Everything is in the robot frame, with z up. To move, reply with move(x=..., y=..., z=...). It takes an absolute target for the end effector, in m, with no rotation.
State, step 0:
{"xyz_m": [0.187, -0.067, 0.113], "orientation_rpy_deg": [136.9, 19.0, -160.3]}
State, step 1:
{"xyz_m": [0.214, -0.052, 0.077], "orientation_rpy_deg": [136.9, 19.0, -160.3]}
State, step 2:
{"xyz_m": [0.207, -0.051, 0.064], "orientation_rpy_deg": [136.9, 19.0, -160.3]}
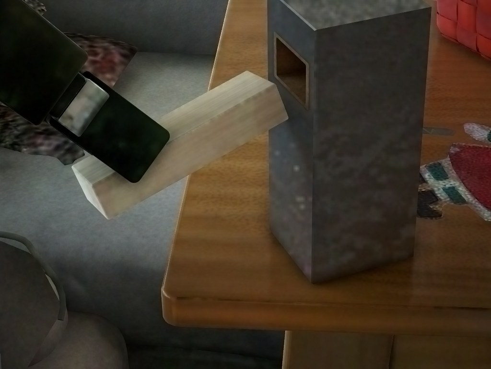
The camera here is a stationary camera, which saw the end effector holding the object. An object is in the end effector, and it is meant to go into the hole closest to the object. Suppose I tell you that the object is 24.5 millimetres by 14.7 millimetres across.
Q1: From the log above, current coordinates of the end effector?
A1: [0.207, -0.051, 0.064]
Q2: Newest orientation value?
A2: [136.9, 19.0, -160.3]
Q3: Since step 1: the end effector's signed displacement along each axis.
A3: [-0.007, 0.001, -0.013]
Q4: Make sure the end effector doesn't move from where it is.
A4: move(x=0.207, y=-0.051, z=0.064)
